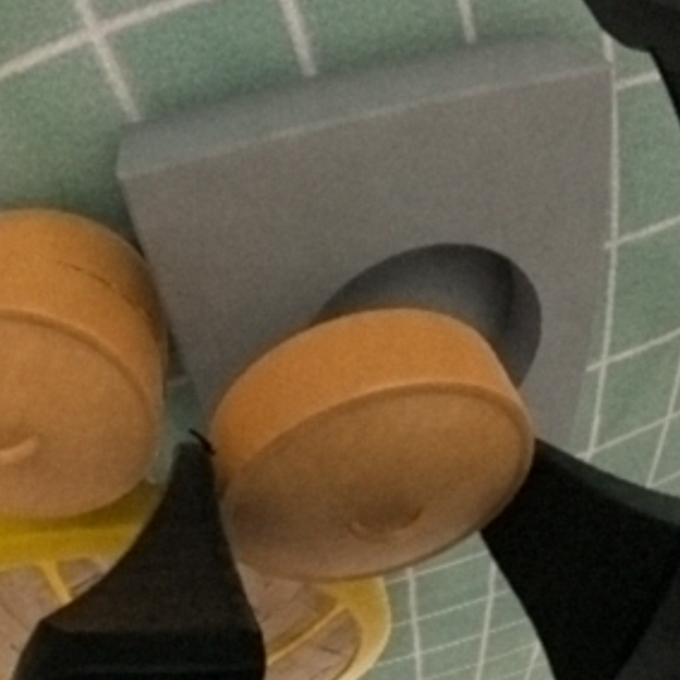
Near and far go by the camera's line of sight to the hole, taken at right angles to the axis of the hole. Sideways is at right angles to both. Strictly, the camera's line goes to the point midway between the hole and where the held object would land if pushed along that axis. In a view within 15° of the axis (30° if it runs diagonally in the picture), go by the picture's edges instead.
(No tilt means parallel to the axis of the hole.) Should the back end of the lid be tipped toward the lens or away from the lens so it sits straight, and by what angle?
Toward the lens, 2.9°
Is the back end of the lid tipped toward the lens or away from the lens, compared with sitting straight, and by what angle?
Away from the lens, 2.9°
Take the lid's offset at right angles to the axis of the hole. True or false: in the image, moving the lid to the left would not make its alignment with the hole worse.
False
